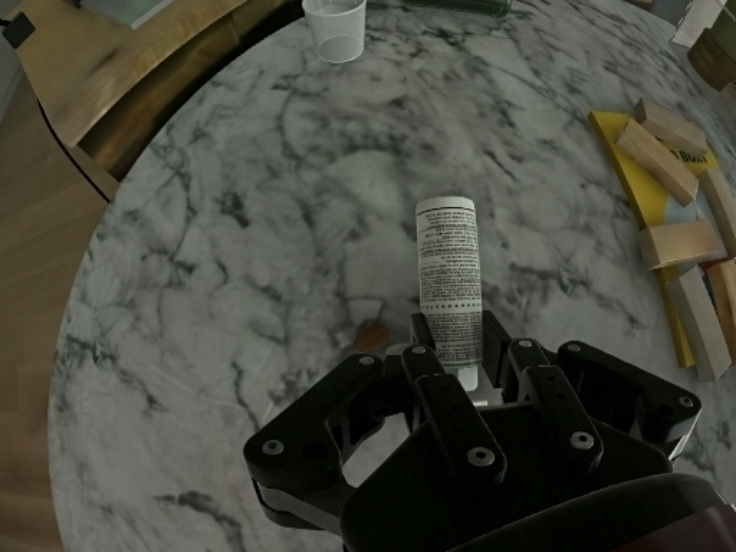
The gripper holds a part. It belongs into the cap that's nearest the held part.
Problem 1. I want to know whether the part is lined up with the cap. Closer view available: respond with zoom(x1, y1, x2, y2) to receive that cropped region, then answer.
zoom(320, 200, 550, 430)
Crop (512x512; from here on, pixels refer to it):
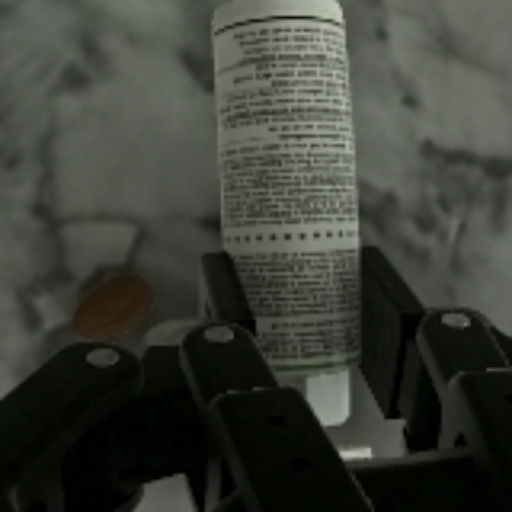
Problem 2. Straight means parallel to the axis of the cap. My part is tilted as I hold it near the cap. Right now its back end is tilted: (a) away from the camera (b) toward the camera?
b
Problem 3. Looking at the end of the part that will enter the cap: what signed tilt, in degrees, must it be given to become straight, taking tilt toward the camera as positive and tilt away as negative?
13°
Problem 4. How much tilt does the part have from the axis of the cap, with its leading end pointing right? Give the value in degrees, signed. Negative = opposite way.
-3
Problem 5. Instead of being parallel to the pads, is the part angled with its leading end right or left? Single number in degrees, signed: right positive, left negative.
1
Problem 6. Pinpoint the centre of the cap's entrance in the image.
(304, 452)
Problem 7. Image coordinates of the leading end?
(295, 417)
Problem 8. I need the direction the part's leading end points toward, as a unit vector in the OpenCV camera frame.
[0.03, 0.99, -0.09]
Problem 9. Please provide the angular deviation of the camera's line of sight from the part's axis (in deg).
77 degrees
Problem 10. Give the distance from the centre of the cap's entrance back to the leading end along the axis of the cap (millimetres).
7.7 mm
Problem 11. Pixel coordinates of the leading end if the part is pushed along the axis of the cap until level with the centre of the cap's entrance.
(297, 453)
